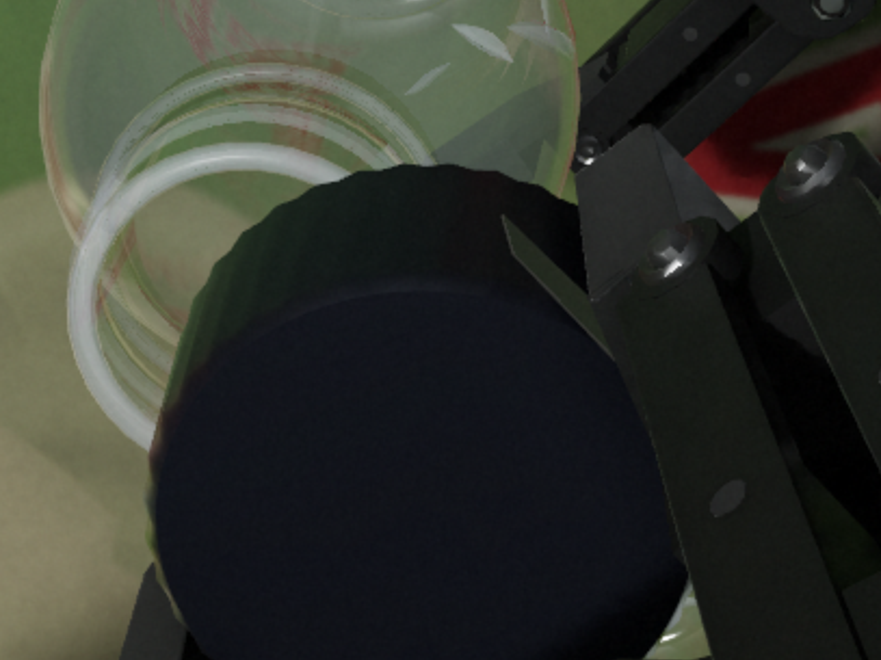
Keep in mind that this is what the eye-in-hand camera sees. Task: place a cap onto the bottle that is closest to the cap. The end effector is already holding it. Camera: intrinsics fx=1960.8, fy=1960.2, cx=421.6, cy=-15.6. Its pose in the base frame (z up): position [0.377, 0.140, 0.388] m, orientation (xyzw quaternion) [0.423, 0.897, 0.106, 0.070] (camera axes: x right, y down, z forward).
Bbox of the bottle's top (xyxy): [67, 152, 428, 487]
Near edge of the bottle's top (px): (276, 151)
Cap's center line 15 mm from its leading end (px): (426, 506)
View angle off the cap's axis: 31.7°
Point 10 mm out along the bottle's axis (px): (233, 371)
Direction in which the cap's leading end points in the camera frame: [0.02, -0.34, 0.94]
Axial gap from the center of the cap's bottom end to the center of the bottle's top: 22.2 mm
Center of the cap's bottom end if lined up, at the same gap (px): (214, 439)
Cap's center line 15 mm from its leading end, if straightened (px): (423, 489)
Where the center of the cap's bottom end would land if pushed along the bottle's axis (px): (437, 283)
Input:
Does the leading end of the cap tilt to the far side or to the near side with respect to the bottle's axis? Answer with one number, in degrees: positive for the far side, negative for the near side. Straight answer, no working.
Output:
-5.1
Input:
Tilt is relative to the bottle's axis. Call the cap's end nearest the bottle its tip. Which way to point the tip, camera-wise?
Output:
Away from the camera.
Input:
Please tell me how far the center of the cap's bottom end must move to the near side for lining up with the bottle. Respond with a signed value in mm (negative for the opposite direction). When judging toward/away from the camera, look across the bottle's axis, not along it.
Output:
-7.1
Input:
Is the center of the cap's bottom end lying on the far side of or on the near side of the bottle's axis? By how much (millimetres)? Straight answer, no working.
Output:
Near side, 7.1 mm
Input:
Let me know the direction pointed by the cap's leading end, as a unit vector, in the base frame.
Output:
[-0.06, -0.07, -1.00]
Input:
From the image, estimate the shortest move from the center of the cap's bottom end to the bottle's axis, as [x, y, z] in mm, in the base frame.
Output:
[14.1, -10.7, 0.0]
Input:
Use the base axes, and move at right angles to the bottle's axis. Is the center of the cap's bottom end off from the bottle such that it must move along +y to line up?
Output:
No
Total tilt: 5.4°
